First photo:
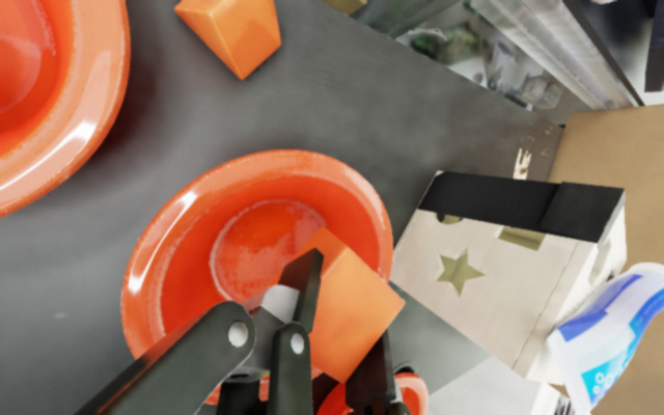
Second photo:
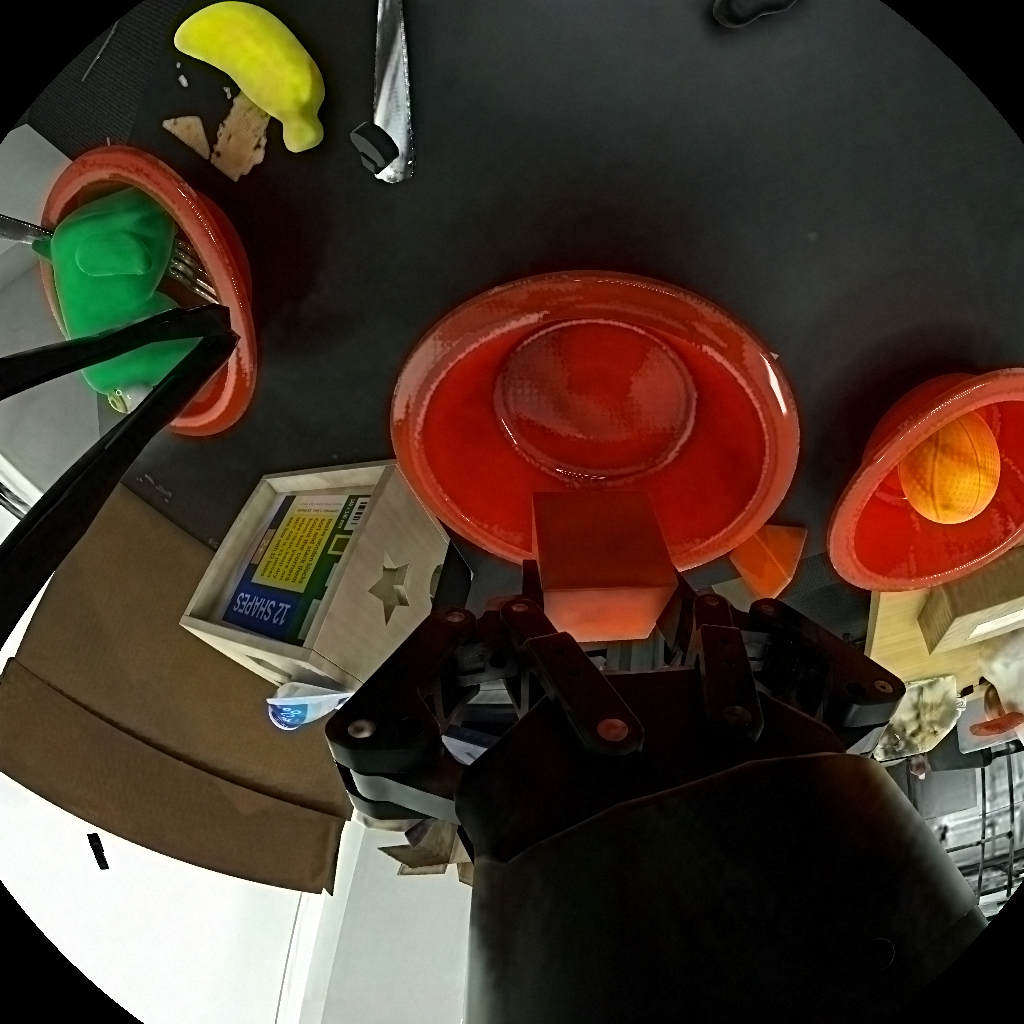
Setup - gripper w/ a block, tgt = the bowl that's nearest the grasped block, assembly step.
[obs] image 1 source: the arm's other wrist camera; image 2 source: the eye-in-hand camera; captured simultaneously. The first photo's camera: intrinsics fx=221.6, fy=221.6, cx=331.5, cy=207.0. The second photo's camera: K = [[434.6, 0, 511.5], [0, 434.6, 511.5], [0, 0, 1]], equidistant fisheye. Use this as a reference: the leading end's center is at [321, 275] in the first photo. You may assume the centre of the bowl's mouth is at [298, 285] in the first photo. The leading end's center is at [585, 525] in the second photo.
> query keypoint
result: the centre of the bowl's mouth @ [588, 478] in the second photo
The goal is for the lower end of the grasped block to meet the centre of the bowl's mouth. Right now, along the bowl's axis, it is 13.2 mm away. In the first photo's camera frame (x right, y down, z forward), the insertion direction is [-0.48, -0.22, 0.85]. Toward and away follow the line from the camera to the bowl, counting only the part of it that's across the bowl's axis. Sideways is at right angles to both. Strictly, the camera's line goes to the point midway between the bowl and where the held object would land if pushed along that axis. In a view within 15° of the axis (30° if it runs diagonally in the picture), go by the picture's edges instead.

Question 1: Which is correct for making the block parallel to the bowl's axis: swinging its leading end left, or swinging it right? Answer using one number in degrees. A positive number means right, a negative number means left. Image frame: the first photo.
-3
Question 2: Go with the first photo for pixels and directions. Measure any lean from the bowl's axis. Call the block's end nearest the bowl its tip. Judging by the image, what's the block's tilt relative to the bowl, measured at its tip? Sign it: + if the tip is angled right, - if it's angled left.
3°
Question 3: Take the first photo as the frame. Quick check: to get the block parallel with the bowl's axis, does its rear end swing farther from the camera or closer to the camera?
farther
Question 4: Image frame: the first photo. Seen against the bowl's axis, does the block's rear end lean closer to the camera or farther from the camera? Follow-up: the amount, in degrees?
closer, 10 deg
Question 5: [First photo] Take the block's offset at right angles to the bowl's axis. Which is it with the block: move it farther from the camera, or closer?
Move it farther from the camera, 4.3 mm.
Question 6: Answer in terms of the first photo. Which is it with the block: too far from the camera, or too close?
Too close to the camera, 4.3 mm.
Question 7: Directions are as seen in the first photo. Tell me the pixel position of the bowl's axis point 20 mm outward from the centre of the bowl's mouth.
[310, 302]
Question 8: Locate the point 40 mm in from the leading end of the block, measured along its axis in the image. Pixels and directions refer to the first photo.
[347, 310]
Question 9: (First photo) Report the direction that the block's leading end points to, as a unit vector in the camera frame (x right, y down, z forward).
[-0.36, -0.12, 0.93]
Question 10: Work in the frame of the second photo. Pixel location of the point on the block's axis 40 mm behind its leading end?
[594, 609]
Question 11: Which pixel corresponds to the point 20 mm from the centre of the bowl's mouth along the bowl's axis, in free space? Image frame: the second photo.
[584, 516]
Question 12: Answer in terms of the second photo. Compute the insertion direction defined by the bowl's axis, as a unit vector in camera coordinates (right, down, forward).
[0.18, -0.78, 0.60]
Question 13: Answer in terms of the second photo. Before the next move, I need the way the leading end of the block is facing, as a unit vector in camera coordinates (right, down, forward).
[0.01, -0.78, 0.63]
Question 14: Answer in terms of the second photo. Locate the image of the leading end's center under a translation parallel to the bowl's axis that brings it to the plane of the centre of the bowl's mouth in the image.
[587, 502]
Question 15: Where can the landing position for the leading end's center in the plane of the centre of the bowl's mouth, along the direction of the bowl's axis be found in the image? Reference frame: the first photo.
[312, 266]
